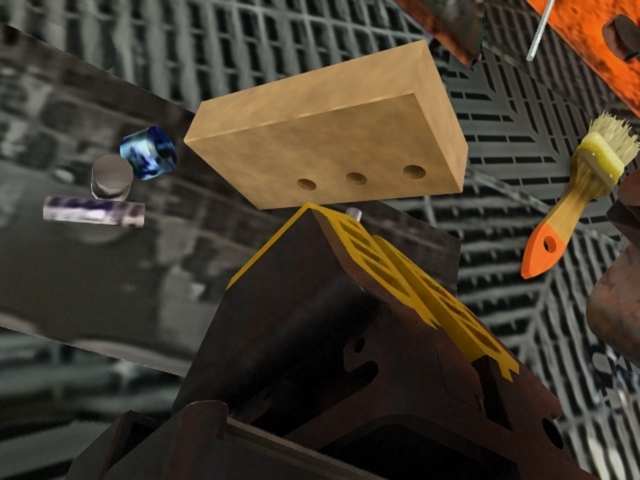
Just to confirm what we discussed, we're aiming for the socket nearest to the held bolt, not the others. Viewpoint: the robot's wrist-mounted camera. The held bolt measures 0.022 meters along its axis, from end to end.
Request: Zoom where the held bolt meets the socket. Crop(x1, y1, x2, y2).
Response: crop(330, 150, 430, 250)
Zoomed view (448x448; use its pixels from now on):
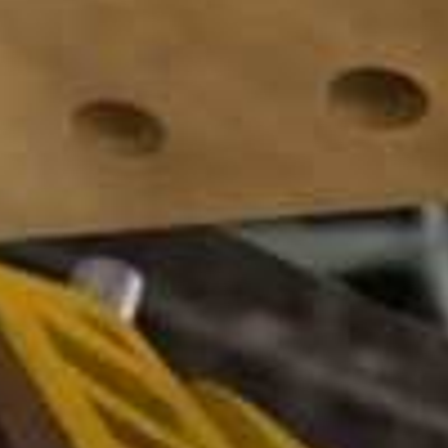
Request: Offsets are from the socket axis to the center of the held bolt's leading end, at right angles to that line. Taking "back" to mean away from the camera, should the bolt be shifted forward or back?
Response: back
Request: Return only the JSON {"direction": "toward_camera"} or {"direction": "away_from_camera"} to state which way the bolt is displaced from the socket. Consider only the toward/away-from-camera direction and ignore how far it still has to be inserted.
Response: {"direction": "toward_camera"}
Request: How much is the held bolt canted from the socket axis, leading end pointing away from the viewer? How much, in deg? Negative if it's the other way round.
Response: 3
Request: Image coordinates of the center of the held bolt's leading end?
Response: [108, 277]
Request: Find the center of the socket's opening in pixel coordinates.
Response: [118, 129]
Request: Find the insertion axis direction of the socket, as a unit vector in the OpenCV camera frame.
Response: [0.24, -0.88, 0.42]
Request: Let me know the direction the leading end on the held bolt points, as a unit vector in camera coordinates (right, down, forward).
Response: [0.29, -0.84, 0.46]
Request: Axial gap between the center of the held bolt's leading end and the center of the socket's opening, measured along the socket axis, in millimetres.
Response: 14.0 mm
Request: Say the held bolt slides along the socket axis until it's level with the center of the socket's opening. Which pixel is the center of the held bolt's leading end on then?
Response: [146, 126]
